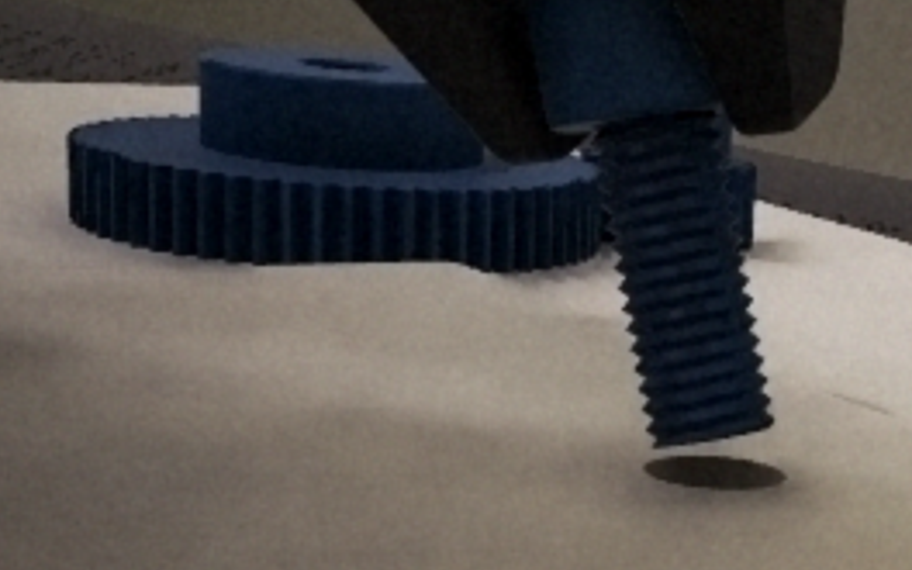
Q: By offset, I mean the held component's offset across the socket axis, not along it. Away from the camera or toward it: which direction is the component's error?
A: Toward the camera.

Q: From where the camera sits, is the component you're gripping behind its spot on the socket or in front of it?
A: In front

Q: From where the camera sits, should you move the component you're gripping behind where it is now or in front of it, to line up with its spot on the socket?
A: Behind

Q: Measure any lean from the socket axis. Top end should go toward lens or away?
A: toward

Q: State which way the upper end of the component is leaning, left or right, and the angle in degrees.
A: Left, 14 degrees
